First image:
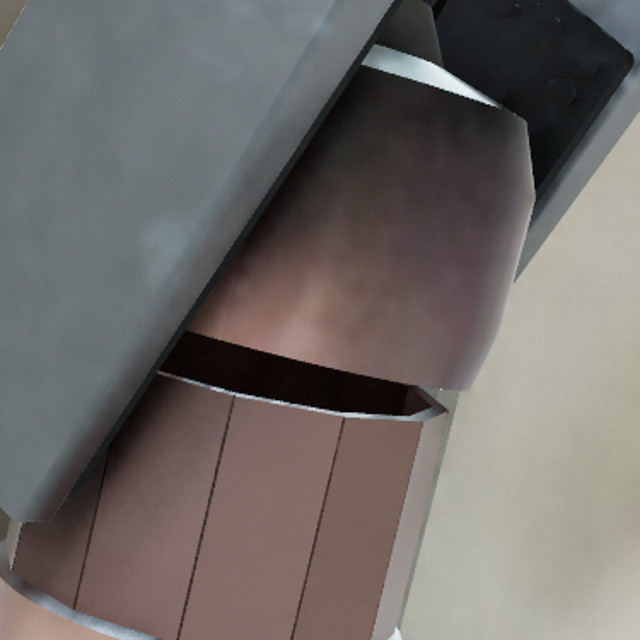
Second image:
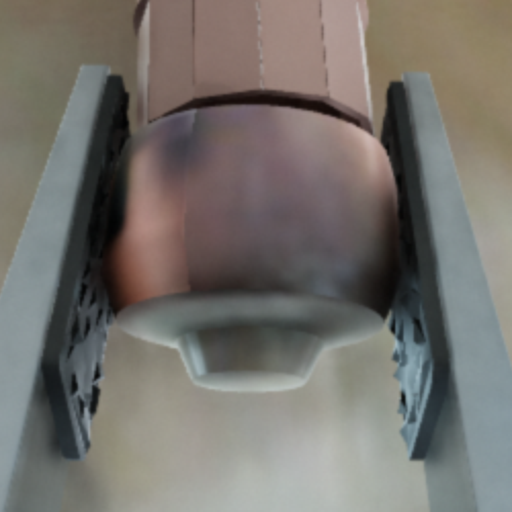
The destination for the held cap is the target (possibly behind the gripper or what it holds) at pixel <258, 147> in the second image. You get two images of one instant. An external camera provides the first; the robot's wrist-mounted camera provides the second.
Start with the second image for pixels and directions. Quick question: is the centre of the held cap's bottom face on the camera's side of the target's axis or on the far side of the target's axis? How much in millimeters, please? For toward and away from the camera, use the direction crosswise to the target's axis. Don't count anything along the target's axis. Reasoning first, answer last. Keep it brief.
The second image: leading end at (256, 166), target at (258, 147)
The first image: leading end at (257, 330), target at (250, 363)
Let g be the gap along the axis, d the offset away from the second image's camera, and s the offset to the right in the second image
s ≈ -0.5 mm
In the second image it looks 2.7 mm out along the axis: 0.9 g + 0.43 d = 2.7
In the first image it looks -0.1 mm across the axis (right is positive): -0.87 d - 0.49 s = -0.1
Solving: g = 2.8 mm, d = 0.4 mm
=> 0.4 mm to the far side
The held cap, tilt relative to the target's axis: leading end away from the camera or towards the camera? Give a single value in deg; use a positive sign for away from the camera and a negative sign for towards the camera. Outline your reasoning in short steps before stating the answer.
Leading end at (256, 166)
30 mm back along its center line: (249, 378)
If it were straight, that would be at (265, 377)
The difference has a component of 0.2 px away from the camera
At about 1.49 px/mm, that's 0.2 / 1.49 = 0.1 mm
Its back end leans asin(0.1 / 30) = 0° that way
=> 0
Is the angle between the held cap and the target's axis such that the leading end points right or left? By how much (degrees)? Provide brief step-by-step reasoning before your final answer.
Leading end at (256, 166)
30 mm back along its center line: (249, 378)
If it were straight, that would be at (265, 377)
The difference has a component of 16.3 px left
At about 7.73 px/mm, that's 16.3 / 7.73 = 2.1 mm
Its back end leans asin(2.1 / 30) = 4° that way, so its leading end points right
=> 4° right
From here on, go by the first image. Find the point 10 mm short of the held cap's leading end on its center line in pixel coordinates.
(287, 217)
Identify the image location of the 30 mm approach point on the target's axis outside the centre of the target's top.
(330, 20)
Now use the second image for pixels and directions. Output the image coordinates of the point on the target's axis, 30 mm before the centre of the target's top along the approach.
(268, 354)
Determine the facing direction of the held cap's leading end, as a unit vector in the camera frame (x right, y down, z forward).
[0.00, -0.90, 0.43]
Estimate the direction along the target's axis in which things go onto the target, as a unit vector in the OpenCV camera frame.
[-0.07, -0.90, 0.43]
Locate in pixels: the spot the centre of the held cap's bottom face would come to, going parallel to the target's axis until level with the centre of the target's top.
(255, 149)
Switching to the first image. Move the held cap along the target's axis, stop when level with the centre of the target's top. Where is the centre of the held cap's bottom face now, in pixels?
(250, 362)
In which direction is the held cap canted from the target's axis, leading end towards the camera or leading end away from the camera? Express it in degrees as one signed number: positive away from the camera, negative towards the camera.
-4
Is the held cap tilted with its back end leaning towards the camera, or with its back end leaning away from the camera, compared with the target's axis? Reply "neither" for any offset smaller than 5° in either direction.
neither
